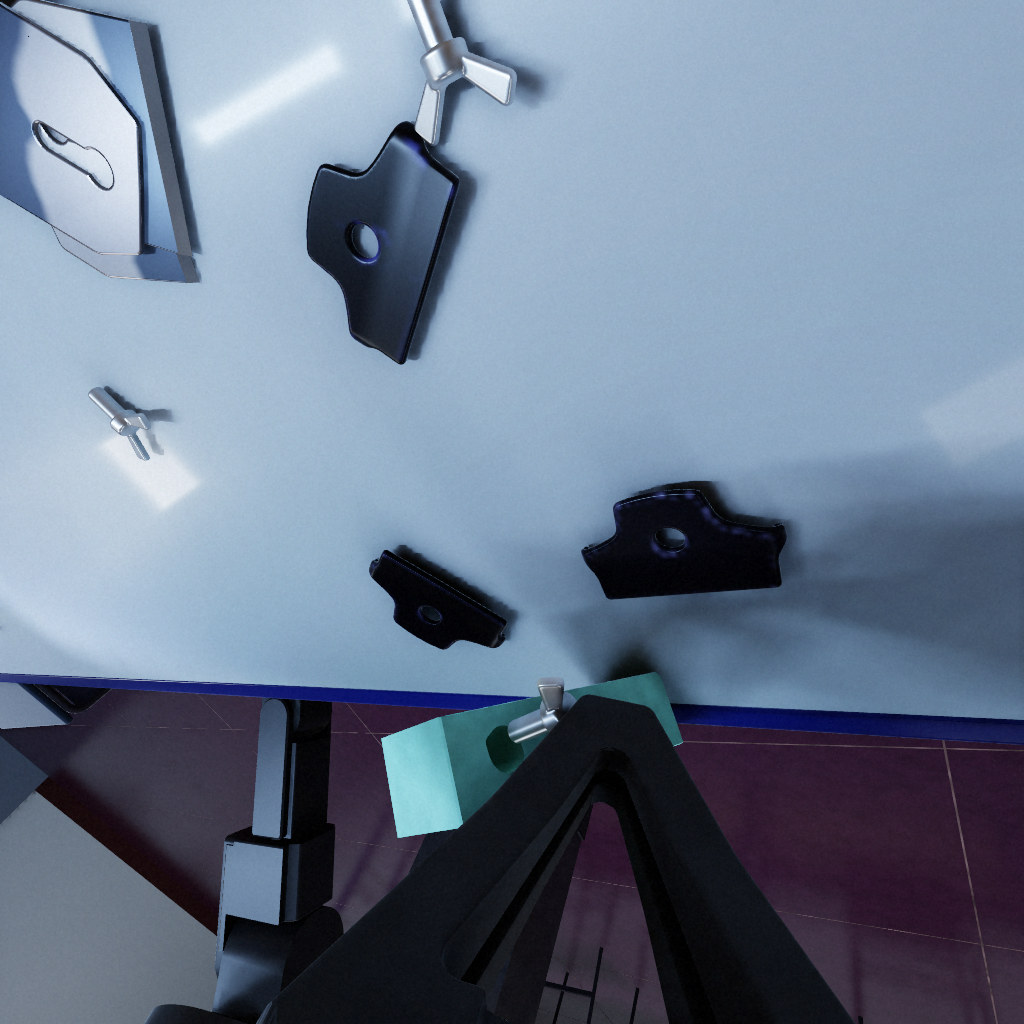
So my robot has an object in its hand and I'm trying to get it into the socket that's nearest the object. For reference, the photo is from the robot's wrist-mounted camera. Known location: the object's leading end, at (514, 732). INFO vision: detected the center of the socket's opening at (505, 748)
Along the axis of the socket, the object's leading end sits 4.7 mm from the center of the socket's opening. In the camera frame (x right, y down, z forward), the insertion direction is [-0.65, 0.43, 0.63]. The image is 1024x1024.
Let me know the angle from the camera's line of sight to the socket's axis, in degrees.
41°
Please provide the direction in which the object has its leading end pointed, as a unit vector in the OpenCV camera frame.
[-0.66, 0.49, 0.57]
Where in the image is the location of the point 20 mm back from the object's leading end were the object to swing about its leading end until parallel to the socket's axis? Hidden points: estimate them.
(580, 712)
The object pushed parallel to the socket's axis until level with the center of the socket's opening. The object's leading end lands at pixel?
(500, 736)
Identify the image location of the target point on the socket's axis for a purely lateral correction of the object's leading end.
(519, 744)
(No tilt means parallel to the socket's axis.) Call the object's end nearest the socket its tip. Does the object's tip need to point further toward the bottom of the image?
No
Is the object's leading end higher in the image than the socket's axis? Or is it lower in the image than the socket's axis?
Higher
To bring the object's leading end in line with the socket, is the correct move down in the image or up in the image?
Down
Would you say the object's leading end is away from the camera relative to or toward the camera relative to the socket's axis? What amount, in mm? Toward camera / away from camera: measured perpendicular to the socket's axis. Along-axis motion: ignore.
0 mm
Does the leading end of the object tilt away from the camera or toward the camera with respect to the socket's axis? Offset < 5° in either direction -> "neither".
neither
